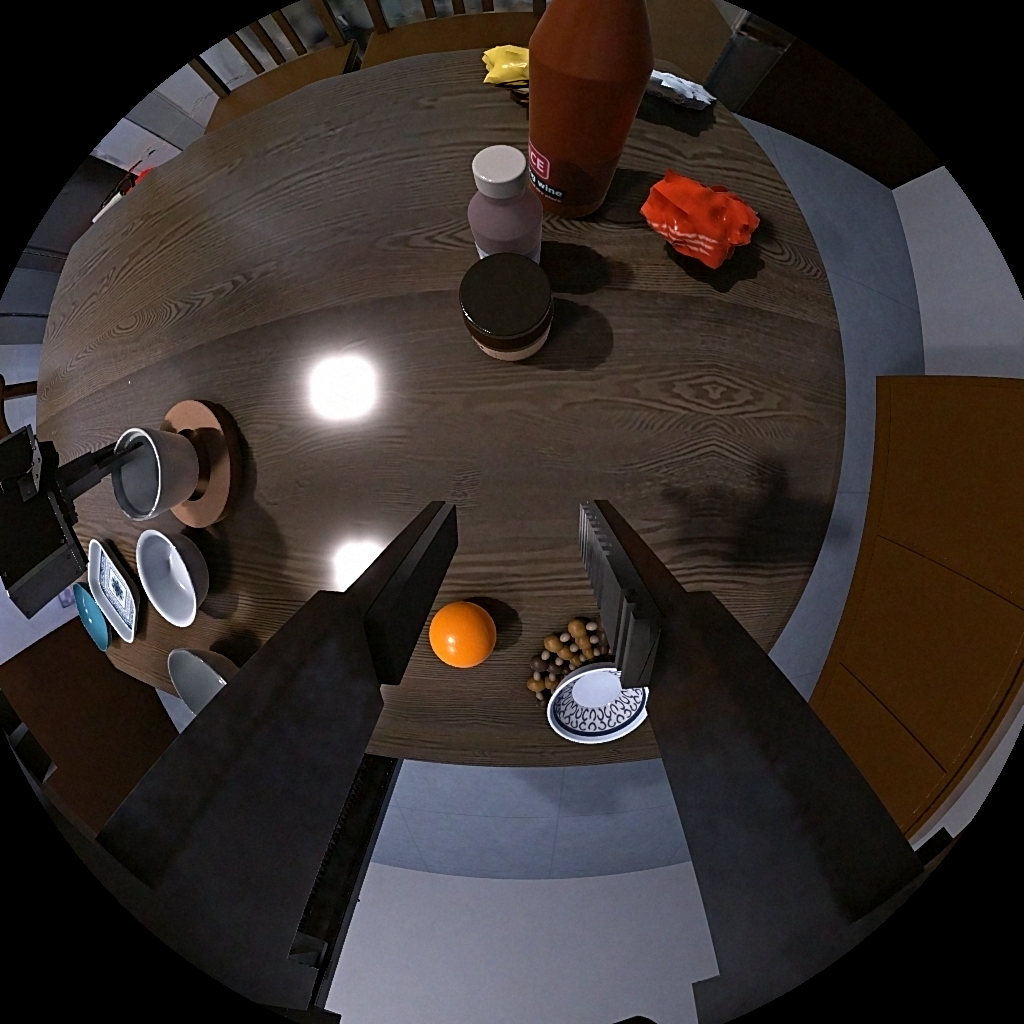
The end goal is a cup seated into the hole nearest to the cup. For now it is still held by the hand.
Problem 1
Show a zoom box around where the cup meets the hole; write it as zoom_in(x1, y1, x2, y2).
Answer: zoom_in(110, 410, 260, 560)
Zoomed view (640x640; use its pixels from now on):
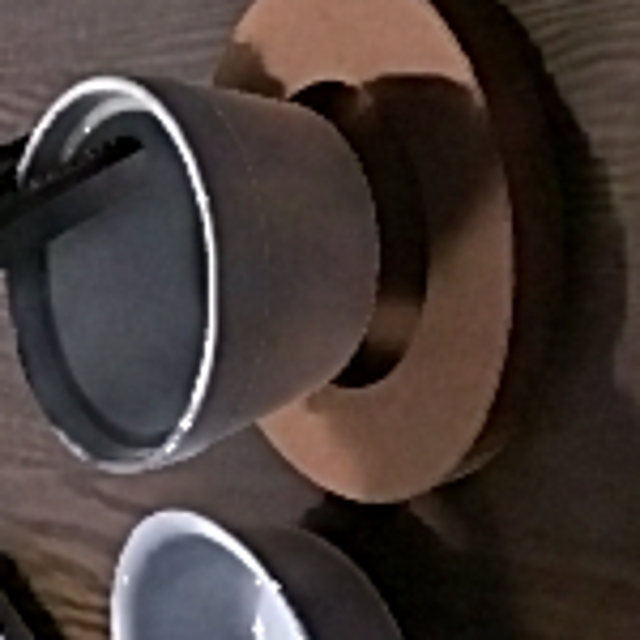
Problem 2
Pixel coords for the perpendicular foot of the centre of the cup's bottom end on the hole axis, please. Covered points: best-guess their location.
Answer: (296, 244)
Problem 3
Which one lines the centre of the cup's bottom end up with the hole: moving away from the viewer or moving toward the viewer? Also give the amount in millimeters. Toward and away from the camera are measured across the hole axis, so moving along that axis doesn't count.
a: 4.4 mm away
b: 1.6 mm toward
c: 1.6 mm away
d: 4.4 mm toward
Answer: d
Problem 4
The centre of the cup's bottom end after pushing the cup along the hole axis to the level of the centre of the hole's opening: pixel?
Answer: (324, 240)
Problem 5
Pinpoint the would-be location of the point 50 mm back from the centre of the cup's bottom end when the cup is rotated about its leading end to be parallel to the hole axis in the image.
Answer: (136, 286)
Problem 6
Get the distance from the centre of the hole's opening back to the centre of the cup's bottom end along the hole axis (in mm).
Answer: 13.3 mm
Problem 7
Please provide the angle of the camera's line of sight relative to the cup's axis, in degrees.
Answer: 45°
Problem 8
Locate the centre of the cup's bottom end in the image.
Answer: (287, 249)
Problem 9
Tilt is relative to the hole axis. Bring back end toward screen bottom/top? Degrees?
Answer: Toward screen bottom, 3°
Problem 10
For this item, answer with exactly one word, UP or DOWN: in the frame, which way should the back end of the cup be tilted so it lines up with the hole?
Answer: DOWN
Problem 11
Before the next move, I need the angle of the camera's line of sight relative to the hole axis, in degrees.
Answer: 51°
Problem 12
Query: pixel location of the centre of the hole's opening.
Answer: (333, 236)
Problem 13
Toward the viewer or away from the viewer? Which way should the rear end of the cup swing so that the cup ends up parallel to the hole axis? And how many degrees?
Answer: Away, 8°
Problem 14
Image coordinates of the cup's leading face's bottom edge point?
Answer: (306, 390)
